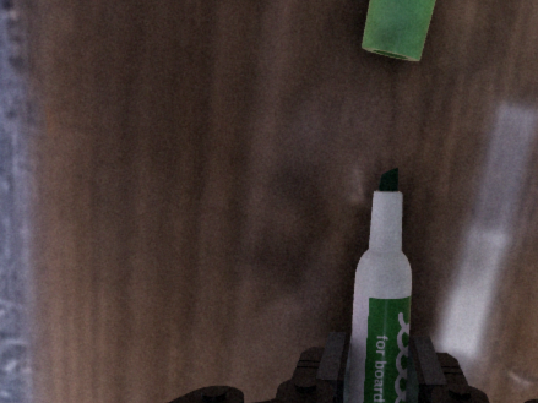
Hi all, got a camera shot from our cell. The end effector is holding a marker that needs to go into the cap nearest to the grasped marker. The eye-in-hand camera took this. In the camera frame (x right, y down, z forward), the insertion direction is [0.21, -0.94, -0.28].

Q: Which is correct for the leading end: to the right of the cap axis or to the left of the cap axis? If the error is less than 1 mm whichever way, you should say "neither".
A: right
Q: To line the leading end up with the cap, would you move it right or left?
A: left
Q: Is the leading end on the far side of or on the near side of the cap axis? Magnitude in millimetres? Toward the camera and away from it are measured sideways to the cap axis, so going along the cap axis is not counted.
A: Unclear from this view: somewhere between 4.0 mm to the near side and 11.0 mm to the far side. I'd look again from closer, or from another side.
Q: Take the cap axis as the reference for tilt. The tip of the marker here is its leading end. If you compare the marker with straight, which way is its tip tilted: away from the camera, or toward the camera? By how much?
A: Away from the camera, 7 degrees
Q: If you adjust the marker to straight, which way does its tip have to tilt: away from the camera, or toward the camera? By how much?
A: Toward the camera, 7 degrees
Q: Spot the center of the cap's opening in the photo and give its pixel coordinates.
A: [390, 54]
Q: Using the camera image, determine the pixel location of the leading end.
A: [392, 167]
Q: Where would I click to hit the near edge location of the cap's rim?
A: [390, 52]
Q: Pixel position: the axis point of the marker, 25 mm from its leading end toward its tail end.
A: [387, 257]
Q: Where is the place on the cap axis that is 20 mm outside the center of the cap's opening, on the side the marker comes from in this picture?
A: [373, 130]
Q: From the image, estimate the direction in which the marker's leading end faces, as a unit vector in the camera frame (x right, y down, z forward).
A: [0.05, -0.99, -0.15]
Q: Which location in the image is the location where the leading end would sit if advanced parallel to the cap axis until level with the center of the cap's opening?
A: [417, 60]
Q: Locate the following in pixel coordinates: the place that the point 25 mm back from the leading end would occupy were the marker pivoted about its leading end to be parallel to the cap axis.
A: [372, 252]
